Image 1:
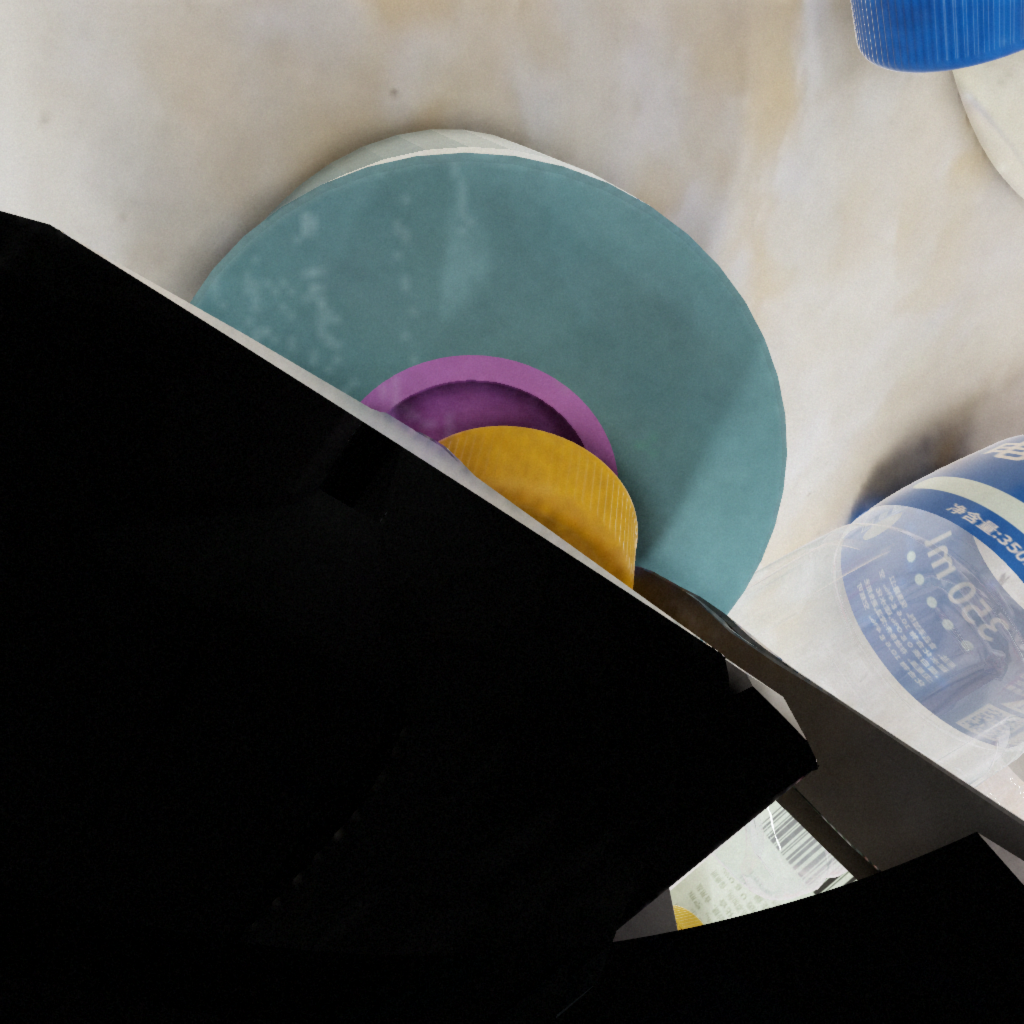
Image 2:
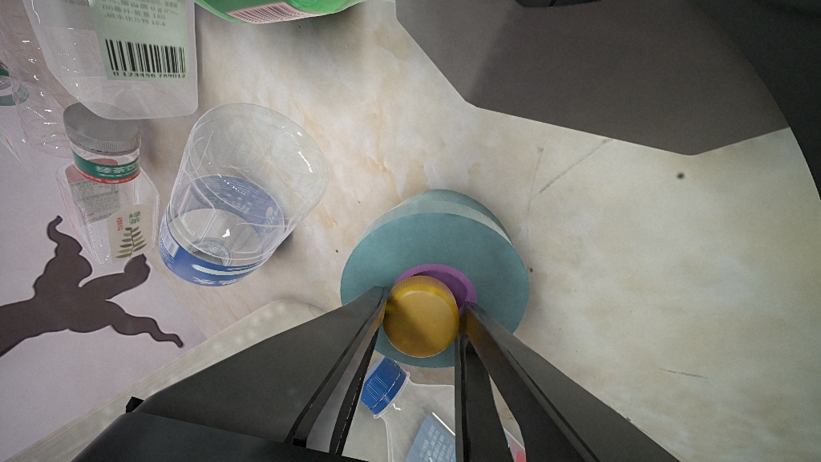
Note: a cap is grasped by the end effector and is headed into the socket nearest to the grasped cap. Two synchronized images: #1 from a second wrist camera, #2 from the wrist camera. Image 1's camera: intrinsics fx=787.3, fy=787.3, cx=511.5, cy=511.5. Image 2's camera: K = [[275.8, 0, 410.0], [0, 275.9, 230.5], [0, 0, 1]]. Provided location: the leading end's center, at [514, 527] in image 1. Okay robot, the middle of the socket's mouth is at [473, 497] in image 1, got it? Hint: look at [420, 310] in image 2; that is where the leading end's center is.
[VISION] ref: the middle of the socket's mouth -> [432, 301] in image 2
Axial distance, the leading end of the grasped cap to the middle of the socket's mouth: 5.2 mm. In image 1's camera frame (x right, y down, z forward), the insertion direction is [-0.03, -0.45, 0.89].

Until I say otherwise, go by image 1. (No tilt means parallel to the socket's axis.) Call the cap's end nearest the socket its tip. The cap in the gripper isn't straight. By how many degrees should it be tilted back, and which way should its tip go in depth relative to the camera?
13°, tip away from the camera

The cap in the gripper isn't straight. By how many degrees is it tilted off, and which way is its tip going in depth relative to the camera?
13°, tip toward the camera
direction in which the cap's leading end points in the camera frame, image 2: [-0.01, -0.14, 0.99]
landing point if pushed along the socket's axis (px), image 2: [420, 302]

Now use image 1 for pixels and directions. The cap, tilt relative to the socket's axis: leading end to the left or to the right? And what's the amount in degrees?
right, 10°

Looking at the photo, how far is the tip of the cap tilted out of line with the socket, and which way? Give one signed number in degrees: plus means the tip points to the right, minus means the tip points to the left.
10°
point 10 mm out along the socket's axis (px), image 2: [433, 317]
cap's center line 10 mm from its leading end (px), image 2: [421, 321]

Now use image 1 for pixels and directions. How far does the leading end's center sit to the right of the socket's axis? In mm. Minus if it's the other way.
5

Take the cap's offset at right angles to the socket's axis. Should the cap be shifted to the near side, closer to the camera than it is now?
Yes

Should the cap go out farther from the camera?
No
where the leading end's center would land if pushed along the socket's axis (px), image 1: [513, 508]
